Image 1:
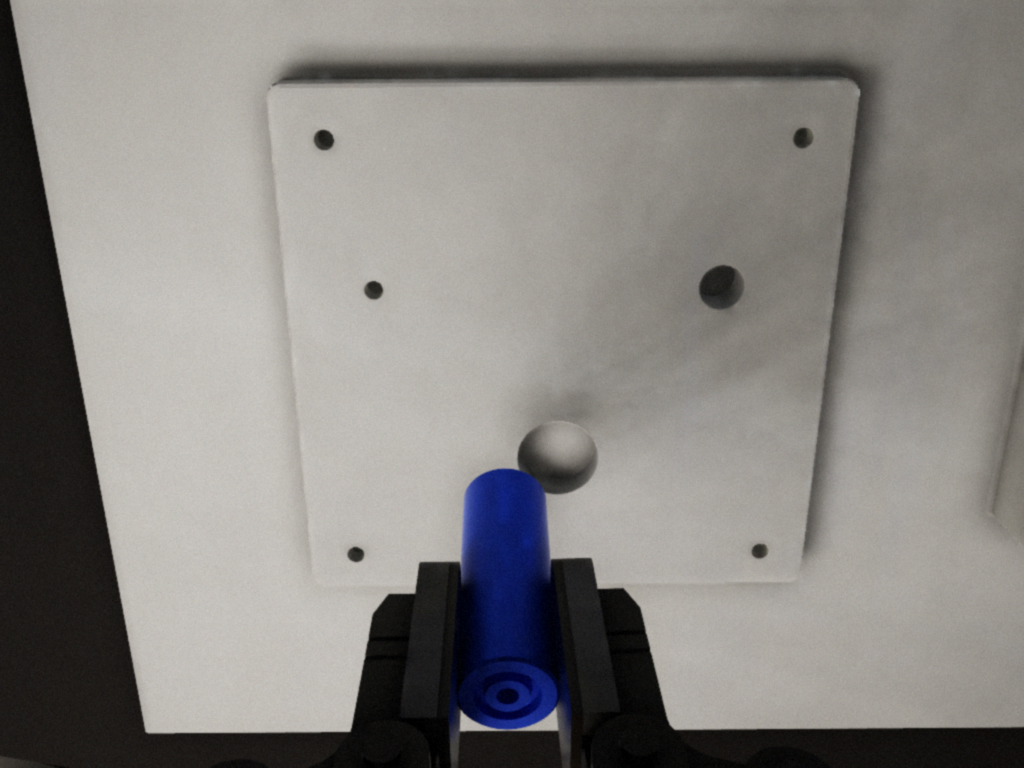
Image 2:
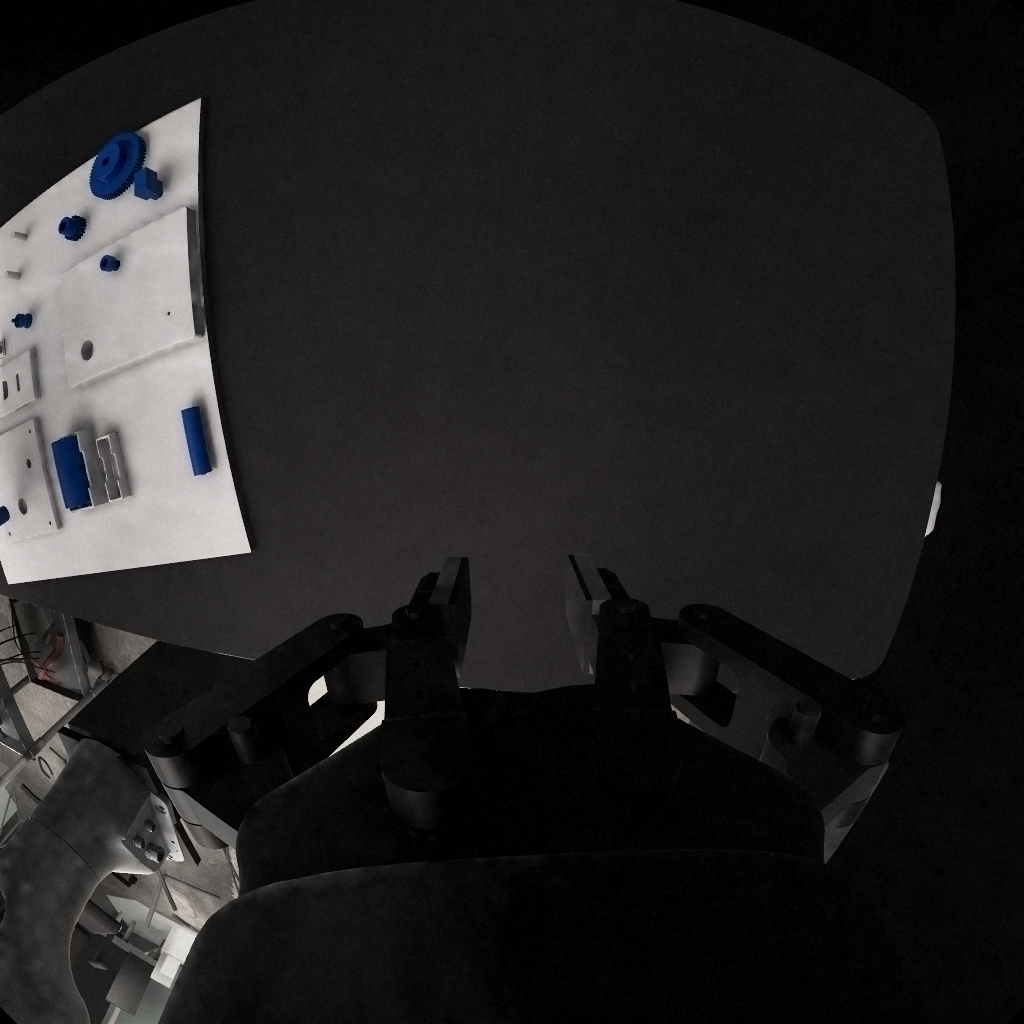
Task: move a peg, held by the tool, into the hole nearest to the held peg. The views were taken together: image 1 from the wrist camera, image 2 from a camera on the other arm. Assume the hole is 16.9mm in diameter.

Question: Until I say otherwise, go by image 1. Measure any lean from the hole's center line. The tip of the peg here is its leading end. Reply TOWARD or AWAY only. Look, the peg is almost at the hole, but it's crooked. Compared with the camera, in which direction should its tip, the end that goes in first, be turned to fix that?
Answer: AWAY
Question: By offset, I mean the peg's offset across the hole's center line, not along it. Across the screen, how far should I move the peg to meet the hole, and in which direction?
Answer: 11 mm to the right
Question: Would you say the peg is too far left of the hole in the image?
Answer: Yes
